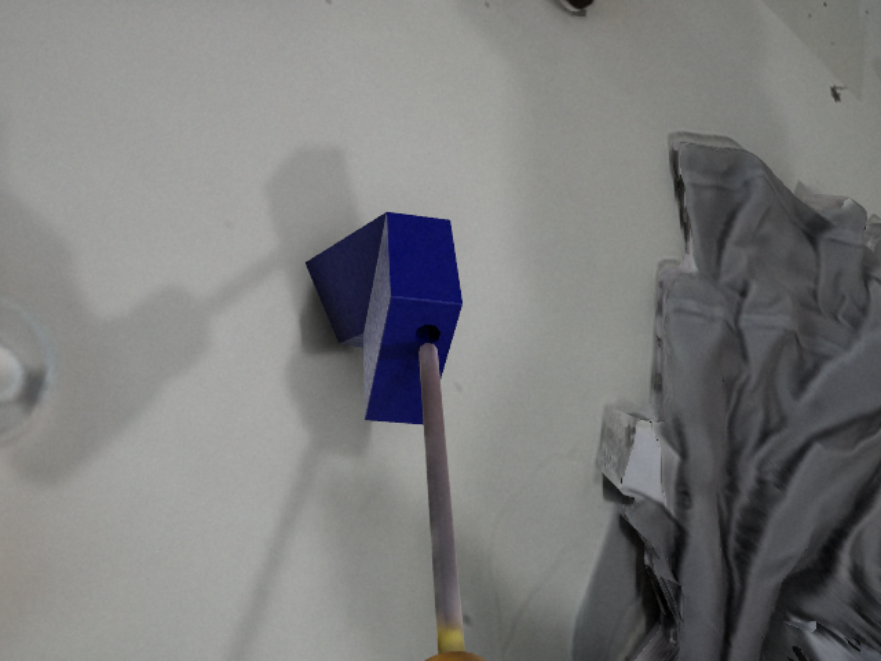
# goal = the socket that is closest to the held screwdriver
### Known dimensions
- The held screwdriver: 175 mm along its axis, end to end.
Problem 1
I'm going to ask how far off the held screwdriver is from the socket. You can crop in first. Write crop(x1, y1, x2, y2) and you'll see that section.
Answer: crop(340, 280, 490, 430)
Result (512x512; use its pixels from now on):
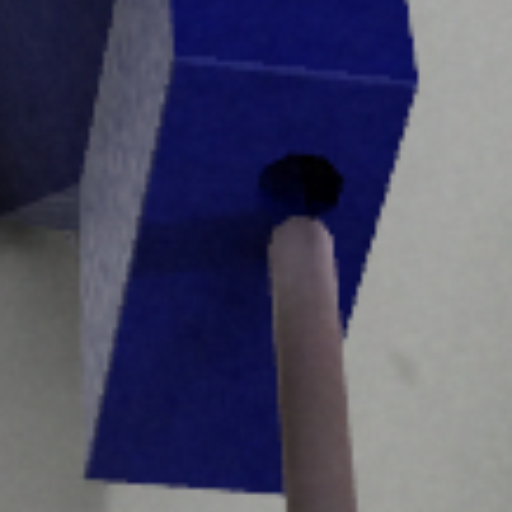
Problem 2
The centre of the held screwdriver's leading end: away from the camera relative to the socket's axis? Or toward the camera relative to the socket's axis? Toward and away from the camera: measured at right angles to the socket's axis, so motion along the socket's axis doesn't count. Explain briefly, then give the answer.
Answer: Leading end at (300, 242), socket at (299, 188)
Gap along the axis ≈ 2.4 mm
Pushed straight in, it lands at (298, 220)
Its miss has a component of 32.0 px away from the camera
Scale that way ≈ 9.92 px/mm
Offset = 32.0 / 9.92 = 3.2 mm
Answer: away
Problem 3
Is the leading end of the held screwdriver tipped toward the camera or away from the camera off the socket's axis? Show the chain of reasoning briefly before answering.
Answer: Leading end at (300, 242)
20 mm back along its center line: (312, 424)
If it were straight, that would be at (319, 445)
The difference has a component of 20.8 px toward the camera
At about 9.94 px/mm, that's 20.8 / 9.94 = 2.1 mm
Its back end leans asin(2.1 / 20) = 6° that way, so its leading end points away from the camera
Answer: away
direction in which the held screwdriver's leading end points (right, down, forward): [-0.05, -0.59, 0.80]
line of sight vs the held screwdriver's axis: 38°
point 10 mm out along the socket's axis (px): (308, 283)
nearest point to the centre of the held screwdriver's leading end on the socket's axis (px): (301, 210)
